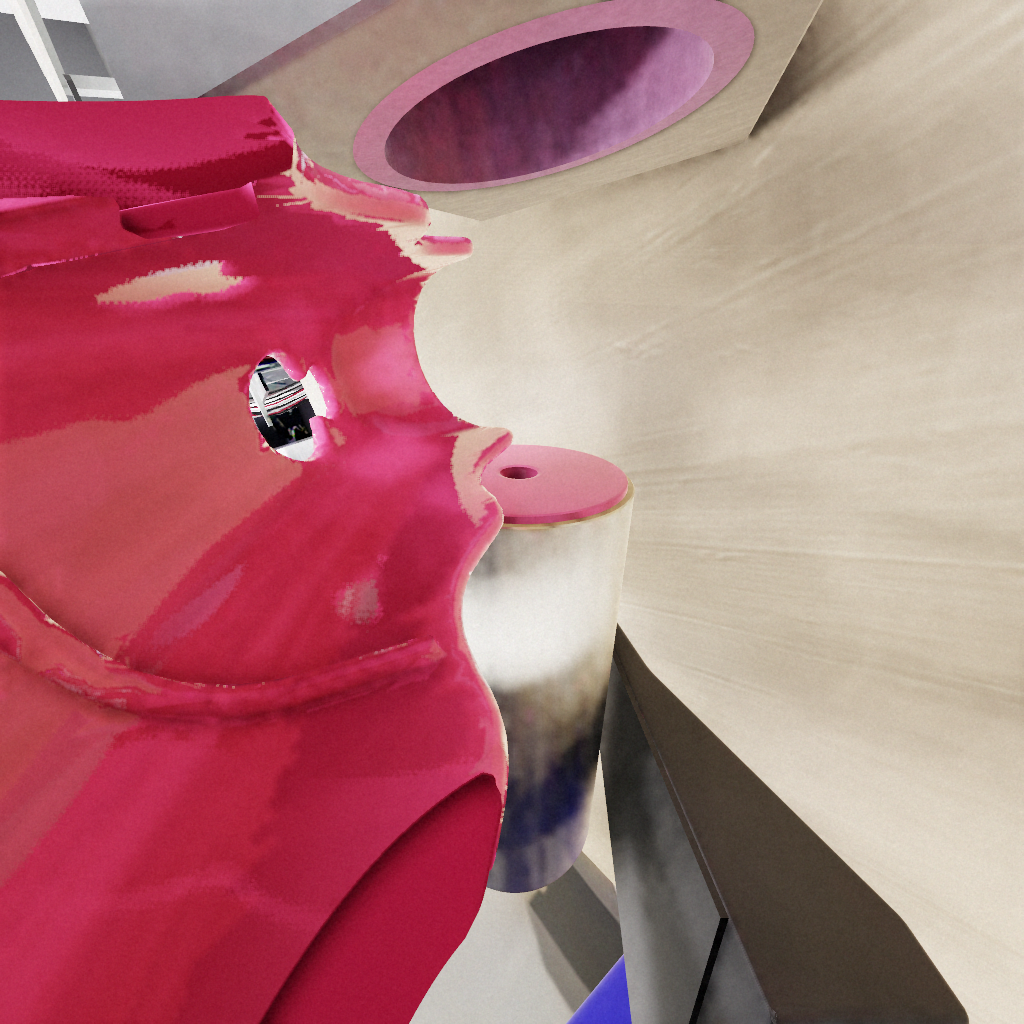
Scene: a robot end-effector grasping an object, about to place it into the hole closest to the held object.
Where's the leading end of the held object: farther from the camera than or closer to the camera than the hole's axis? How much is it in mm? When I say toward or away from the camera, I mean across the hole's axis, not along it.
closer, 6 mm
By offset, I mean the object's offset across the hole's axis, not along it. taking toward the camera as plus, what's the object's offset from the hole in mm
+6 mm
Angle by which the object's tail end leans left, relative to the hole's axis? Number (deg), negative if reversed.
+11
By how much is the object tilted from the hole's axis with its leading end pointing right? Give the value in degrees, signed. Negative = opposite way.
+11
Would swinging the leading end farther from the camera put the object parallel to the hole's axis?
no
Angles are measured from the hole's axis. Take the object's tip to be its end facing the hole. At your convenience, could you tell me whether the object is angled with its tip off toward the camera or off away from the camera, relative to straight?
Away
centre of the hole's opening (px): [540, 128]
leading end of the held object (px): [518, 471]
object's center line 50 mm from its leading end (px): [516, 670]
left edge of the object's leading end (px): [406, 469]
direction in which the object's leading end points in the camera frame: [0.01, -0.91, -0.41]
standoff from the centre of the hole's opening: 50 mm
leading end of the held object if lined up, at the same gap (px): [580, 450]
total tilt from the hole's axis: 12°
